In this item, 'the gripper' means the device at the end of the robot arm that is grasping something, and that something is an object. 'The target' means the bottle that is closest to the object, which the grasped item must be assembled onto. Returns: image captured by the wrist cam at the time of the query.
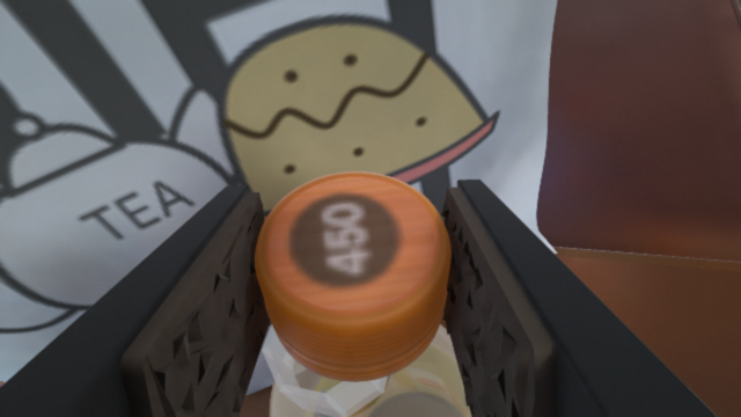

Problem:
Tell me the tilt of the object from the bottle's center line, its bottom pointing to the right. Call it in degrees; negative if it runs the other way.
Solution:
-11.3
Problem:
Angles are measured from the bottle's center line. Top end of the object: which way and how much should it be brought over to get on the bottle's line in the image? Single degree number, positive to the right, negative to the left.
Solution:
-11.3°
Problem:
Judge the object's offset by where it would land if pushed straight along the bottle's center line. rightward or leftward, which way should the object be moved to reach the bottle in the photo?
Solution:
leftward
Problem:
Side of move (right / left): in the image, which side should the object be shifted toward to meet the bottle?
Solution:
Left
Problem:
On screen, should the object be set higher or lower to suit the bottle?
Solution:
lower
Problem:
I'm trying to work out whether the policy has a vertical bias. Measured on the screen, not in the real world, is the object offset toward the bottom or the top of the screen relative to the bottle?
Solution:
Top
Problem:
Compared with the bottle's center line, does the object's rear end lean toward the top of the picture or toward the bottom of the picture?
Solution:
up
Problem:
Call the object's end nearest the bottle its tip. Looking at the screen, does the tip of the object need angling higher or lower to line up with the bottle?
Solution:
Higher
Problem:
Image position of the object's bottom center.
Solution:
(357, 296)
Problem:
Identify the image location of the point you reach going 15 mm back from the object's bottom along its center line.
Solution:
(353, 250)
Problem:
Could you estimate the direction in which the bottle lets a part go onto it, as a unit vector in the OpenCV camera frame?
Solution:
[0.22, 0.60, 0.77]
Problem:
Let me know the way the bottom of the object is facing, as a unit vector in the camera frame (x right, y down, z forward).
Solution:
[0.02, 0.64, 0.76]
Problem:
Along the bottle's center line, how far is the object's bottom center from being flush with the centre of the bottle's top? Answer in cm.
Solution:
1.48 cm
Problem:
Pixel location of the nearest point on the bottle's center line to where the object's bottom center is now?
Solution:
(297, 307)
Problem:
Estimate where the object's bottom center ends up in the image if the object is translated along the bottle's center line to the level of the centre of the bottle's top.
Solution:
(373, 328)
